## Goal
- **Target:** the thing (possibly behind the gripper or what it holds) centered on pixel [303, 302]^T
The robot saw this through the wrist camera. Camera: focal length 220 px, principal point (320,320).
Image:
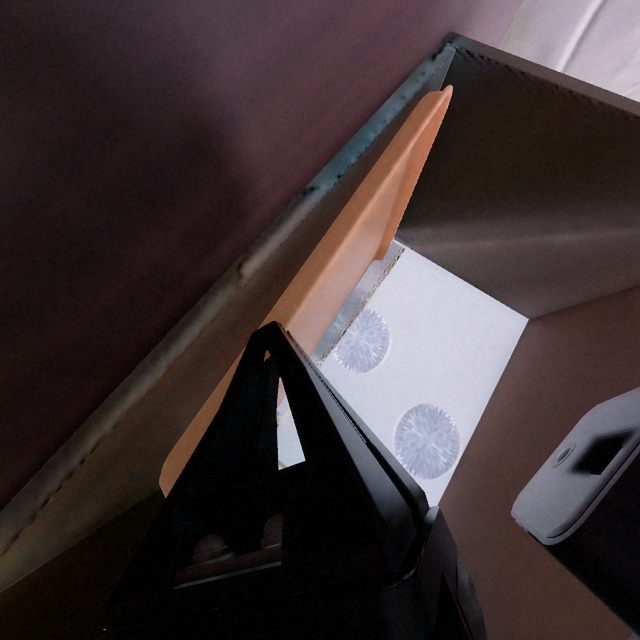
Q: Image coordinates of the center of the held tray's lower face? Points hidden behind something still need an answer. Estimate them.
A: (325,303)
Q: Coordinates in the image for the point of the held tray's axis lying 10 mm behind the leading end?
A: (334,308)
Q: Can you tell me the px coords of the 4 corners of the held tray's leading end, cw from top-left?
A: (433,79), (376,251), (271,417), (137,494)
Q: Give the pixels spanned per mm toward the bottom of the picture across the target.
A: 1.1
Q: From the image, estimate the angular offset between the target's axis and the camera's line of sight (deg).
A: 74.4
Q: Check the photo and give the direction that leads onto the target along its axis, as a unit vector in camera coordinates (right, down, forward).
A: [-0.81, -0.57, 0.17]
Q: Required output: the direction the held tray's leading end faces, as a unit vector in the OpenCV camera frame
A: [-0.84, -0.50, 0.19]
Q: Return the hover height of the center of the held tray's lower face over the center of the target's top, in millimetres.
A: 14.8
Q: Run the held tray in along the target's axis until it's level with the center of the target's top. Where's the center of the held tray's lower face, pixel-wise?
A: (313,294)
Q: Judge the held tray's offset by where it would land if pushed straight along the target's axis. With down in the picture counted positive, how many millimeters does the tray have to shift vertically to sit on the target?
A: 11.7 mm
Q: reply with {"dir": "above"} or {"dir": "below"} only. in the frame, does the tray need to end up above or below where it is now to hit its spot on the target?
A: {"dir": "below"}
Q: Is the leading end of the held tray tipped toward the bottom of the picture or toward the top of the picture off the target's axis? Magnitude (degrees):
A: 4.2° down
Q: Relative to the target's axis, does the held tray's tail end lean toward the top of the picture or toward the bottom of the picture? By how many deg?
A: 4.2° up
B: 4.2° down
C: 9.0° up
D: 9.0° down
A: A
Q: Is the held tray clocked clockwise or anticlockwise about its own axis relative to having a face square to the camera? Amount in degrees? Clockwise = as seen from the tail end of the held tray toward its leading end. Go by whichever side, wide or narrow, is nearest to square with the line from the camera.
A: 16.1° clockwise
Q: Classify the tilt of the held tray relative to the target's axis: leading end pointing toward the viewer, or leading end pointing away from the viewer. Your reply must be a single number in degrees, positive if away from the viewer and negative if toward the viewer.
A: 1.2
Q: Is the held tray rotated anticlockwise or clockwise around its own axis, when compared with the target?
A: Anticlockwise
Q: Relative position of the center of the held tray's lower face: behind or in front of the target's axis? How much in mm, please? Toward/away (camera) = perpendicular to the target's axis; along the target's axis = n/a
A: Can't tell exactly from this view: somewhere between 2.0 mm behind and 17.0 mm behind. I'd look again from closer, or from another side.
